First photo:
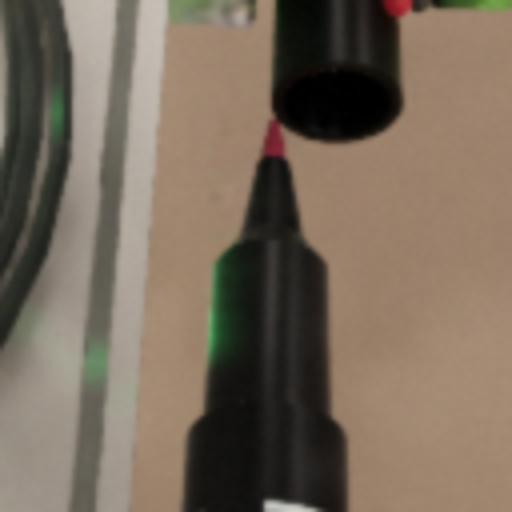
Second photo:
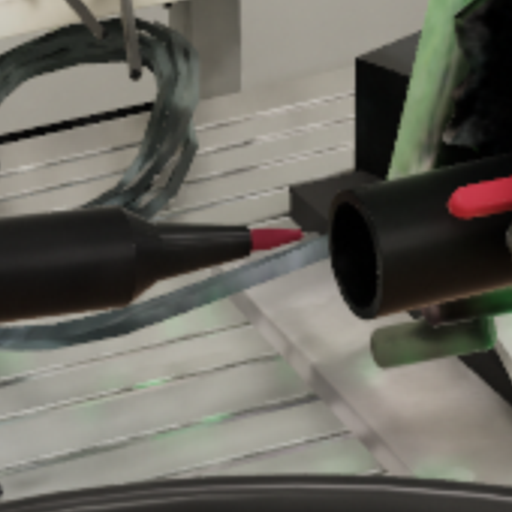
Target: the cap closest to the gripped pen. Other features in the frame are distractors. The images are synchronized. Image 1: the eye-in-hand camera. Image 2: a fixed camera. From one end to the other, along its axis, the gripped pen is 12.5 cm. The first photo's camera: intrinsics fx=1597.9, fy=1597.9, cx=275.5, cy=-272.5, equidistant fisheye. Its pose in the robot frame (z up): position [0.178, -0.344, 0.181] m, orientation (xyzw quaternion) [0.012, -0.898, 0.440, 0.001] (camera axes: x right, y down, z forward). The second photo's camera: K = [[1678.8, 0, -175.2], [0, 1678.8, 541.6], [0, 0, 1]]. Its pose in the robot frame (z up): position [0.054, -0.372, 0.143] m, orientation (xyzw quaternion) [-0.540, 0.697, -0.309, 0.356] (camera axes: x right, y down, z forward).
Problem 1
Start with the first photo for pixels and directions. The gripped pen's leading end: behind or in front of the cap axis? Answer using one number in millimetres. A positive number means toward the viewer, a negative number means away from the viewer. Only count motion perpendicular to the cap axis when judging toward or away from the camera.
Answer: 0

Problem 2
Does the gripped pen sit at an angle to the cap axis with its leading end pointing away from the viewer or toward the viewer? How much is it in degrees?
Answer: 7 degrees away
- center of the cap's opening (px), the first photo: (337, 104)
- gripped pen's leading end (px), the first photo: (274, 121)
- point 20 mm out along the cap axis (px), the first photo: (338, 314)
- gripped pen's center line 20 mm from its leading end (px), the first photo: (270, 317)
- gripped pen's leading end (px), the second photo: (303, 234)
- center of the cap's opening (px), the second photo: (354, 255)
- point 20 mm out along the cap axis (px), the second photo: (118, 311)
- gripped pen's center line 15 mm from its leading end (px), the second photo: (131, 254)
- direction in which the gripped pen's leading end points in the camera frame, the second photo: [0.98, -0.13, 0.11]
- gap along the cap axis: 2 mm
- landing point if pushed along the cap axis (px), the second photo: (328, 228)
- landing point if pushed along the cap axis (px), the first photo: (274, 100)
